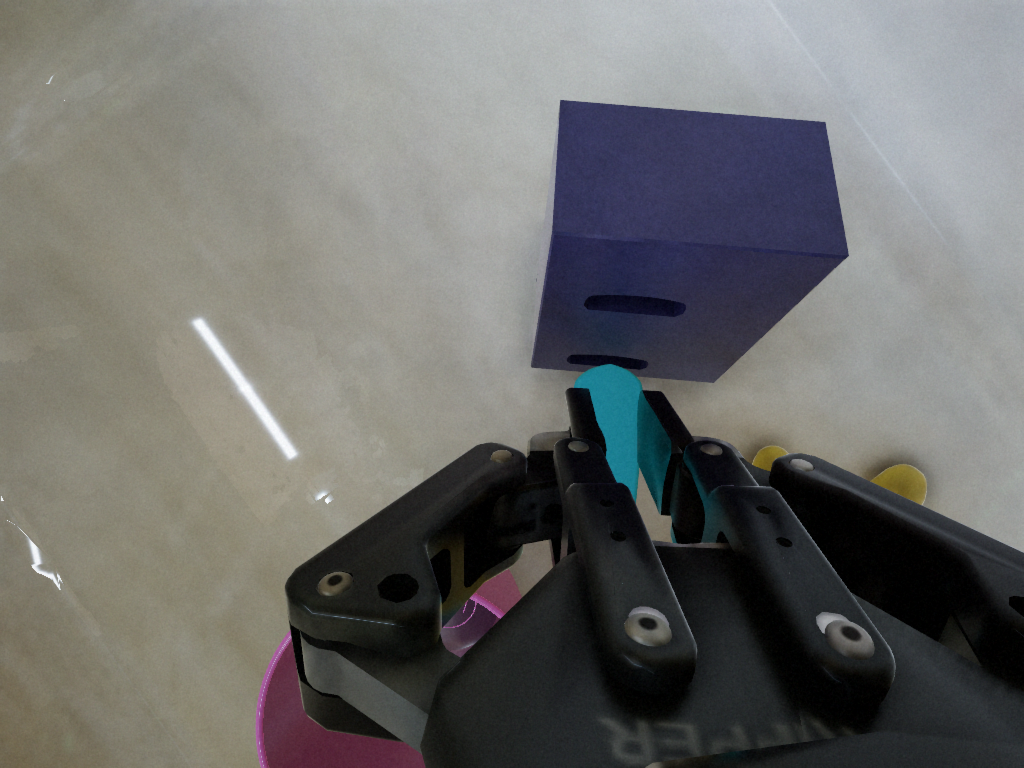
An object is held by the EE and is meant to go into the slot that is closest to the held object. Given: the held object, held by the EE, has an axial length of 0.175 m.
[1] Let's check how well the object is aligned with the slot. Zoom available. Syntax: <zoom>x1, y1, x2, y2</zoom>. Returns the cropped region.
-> <zoom>550, 330, 740, 520</zoom>
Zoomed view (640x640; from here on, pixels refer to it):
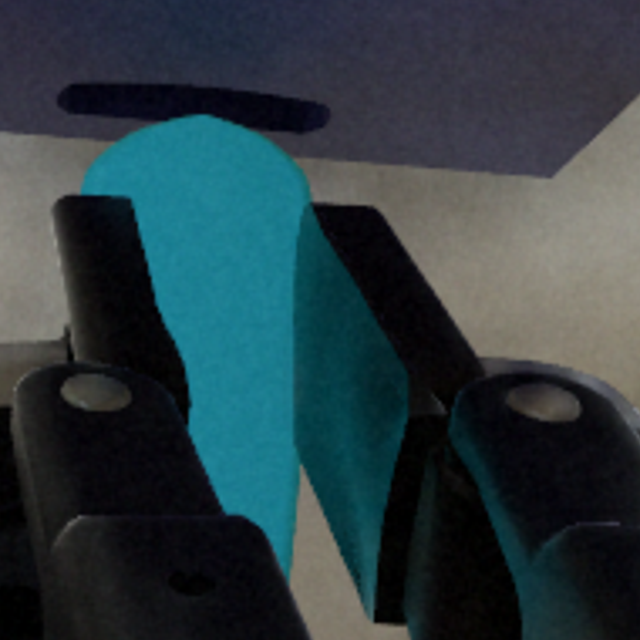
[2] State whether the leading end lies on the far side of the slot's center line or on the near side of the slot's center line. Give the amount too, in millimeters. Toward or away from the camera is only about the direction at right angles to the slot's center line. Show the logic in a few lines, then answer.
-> Leading end at (197, 118), slot at (194, 105)
Gap along the axis ≈ 3.1 mm
Pushed straight in, it lands at (198, 89)
Its miss has a component of 16.0 px to the near side
Scale that way ≈ 4.21 px/mm
Offset = 16.0 / 4.21 = 3.8 mm
Answer: 3.8 mm to the near side
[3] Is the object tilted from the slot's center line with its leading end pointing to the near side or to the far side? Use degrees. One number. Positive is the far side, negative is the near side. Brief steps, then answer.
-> If it were straight, the object would be seen about 66° from end-on
It's seen about 79° from end-on
Its tail end leans 79 - 66 = 13° to the far side, so its leading end points to the near side
Answer: -13
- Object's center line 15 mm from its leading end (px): (196, 274)
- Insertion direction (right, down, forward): [0.08, -0.93, 0.36]
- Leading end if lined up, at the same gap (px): (194, 134)
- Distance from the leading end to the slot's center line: 3.8 mm
